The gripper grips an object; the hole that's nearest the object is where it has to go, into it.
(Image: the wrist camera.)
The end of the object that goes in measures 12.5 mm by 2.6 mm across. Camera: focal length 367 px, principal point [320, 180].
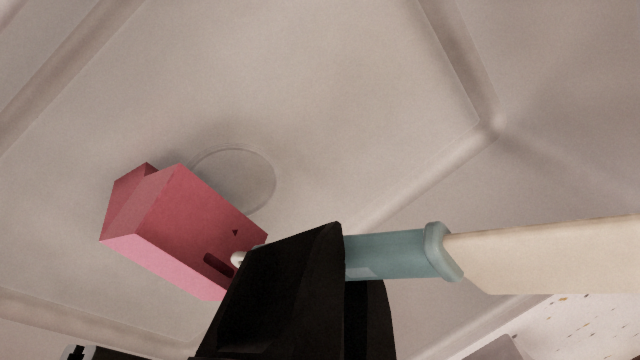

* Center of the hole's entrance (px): [219, 265]
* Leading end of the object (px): [237, 264]
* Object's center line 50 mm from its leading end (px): [364, 255]
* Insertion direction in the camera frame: [-0.78, 0.19, 0.59]
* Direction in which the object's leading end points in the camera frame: [-0.78, 0.18, 0.60]
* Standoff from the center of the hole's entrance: 0.0042 m
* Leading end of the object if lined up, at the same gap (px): [227, 265]
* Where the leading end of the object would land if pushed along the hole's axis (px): [229, 264]
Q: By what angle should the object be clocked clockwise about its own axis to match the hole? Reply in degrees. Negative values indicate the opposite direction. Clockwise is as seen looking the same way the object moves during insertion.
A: 0.5
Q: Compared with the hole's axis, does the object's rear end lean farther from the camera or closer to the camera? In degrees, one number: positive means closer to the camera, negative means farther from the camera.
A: 0.6
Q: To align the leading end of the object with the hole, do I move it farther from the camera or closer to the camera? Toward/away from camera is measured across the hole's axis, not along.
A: Closer
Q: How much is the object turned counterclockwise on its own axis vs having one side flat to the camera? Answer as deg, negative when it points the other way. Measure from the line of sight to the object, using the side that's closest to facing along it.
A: -30.6
